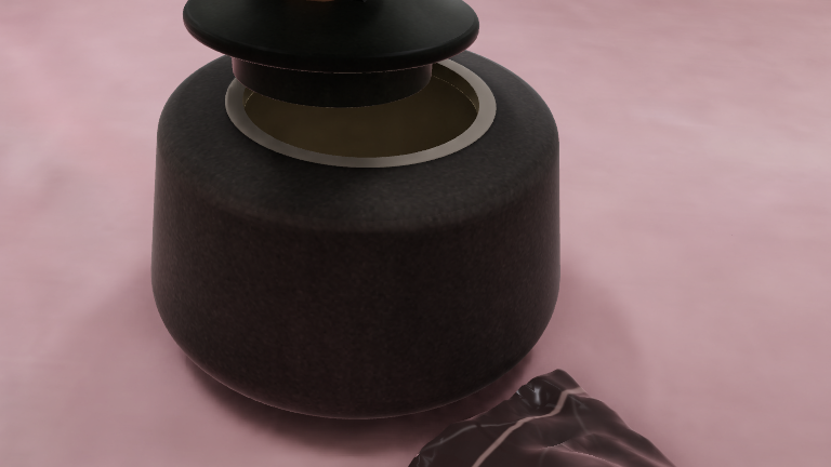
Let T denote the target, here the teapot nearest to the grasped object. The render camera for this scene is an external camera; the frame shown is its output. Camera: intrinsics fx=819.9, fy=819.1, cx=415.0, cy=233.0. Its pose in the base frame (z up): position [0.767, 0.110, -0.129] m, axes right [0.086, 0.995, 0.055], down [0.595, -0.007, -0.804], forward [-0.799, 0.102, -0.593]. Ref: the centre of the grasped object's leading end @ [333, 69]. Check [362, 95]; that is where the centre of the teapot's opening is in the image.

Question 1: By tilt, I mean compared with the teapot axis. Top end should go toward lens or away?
toward

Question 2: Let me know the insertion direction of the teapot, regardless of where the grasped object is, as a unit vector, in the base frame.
[0.00, 0.00, -1.00]

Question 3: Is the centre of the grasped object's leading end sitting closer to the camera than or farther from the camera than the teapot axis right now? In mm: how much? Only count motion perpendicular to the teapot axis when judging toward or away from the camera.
Farther, 2.1 mm

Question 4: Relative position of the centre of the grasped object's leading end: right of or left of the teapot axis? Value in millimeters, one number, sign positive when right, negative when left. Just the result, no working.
-6.2

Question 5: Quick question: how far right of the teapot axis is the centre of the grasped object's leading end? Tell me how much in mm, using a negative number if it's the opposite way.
-6.2

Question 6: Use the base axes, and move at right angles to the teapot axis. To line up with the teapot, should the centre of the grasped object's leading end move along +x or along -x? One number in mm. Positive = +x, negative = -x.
2.2

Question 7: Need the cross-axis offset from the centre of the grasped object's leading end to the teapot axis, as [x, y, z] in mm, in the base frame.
[2.2, 6.2, 0.0]

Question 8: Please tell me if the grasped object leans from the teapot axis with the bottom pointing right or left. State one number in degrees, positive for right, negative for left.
-1
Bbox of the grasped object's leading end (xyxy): [232, 37, 430, 108]
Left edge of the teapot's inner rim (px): [242, 93]
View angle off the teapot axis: 63°
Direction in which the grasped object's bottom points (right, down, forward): [-0.06, 0.85, 0.52]
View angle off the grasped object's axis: 70°
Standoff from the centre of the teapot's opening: 5.0 mm
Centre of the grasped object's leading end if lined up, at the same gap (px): [362, 74]
